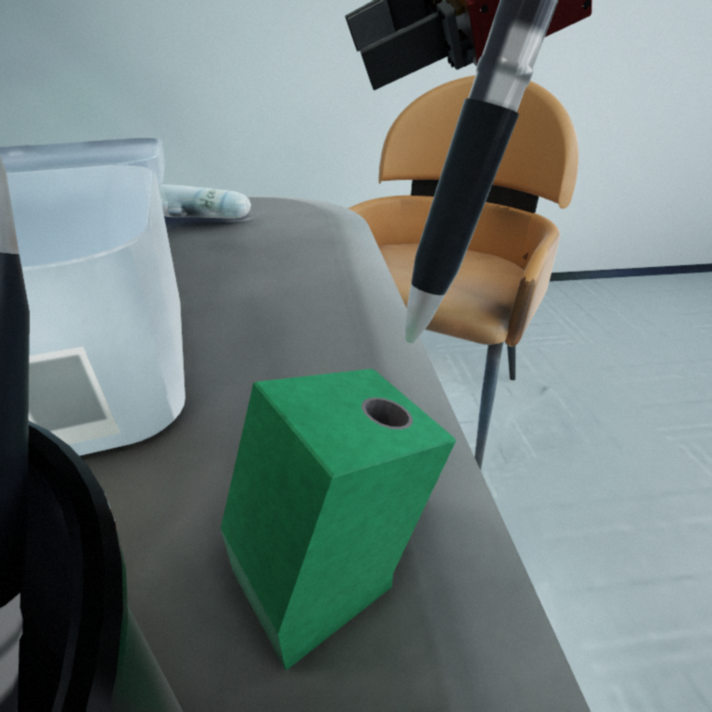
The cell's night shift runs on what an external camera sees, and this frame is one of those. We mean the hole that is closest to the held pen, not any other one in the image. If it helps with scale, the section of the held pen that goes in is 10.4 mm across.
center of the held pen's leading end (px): (409, 340)
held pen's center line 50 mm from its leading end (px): (487, 117)
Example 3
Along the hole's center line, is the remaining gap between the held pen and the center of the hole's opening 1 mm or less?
no
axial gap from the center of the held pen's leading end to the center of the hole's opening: 19.3 mm
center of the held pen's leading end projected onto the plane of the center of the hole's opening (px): (385, 405)
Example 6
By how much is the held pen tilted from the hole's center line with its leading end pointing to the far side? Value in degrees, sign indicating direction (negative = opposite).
1.6
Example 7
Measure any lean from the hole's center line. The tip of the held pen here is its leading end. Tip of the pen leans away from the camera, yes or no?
Yes
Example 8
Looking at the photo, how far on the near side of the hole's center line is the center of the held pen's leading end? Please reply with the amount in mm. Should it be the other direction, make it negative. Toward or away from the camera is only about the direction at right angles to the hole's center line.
-3.1
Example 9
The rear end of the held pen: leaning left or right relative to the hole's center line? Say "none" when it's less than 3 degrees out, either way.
none
